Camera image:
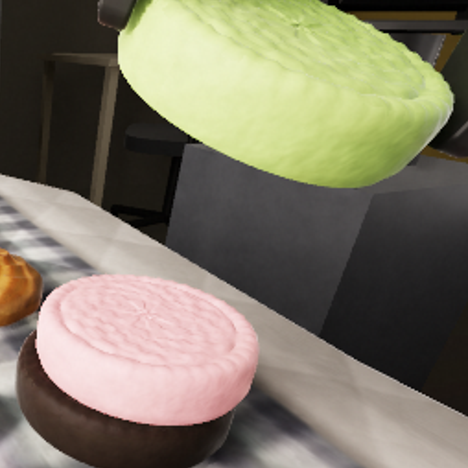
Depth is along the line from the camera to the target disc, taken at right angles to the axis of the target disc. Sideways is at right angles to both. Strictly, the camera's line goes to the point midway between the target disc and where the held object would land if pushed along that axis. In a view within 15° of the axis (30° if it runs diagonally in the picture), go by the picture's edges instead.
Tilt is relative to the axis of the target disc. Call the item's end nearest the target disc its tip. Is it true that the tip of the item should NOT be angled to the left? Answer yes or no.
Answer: yes
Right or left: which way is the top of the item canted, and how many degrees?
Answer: Right, 19 degrees
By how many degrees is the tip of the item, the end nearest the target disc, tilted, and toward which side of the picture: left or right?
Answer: 19° to the left
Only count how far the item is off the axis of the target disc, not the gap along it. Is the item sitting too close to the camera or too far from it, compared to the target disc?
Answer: Too close
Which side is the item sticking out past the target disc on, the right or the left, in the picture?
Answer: right
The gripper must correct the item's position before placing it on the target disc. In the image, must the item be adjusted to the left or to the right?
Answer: To the left
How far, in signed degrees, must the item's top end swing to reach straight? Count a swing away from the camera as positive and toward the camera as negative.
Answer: +16°
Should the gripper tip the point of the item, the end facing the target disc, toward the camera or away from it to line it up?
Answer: Toward the camera
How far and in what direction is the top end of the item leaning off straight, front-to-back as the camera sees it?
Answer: 16° toward the camera
